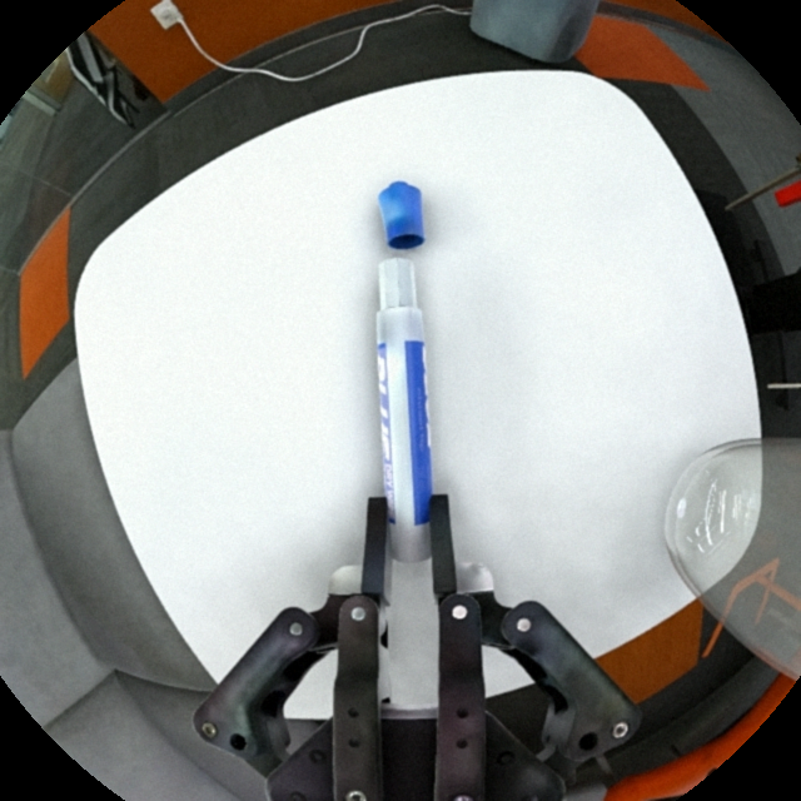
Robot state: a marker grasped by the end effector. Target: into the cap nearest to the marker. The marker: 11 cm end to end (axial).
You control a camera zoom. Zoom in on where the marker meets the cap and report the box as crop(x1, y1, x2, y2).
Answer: crop(270, 190, 460, 380)
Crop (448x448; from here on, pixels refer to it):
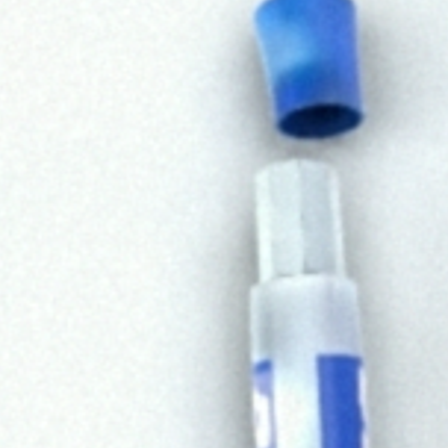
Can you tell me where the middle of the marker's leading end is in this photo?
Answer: (296, 174)
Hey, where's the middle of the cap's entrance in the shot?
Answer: (319, 121)
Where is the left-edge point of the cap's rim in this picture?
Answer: (278, 126)
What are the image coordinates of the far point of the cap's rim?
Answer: (321, 138)
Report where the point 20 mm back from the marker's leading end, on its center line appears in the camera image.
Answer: (303, 294)
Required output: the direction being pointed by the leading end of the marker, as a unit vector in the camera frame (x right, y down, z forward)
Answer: [-0.05, -1.00, -0.03]
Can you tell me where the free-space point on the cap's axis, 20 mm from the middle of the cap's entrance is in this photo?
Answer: (333, 226)
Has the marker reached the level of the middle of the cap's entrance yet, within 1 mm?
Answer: No
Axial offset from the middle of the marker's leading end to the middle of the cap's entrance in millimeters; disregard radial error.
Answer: 13 mm
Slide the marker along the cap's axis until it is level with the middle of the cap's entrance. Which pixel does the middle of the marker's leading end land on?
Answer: (287, 101)
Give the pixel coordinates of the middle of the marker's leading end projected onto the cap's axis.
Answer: (328, 191)
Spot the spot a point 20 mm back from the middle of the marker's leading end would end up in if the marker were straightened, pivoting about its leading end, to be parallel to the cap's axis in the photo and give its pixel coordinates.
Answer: (310, 293)
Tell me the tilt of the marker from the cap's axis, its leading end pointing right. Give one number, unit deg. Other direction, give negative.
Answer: 3
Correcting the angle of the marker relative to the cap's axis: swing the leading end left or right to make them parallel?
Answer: Left
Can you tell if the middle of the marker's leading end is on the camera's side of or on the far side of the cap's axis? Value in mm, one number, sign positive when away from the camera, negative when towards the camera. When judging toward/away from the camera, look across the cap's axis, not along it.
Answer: -9
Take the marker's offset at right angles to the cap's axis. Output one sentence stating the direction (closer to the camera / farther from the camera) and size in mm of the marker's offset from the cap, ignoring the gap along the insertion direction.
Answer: The marker is 9 mm closer to the camera.
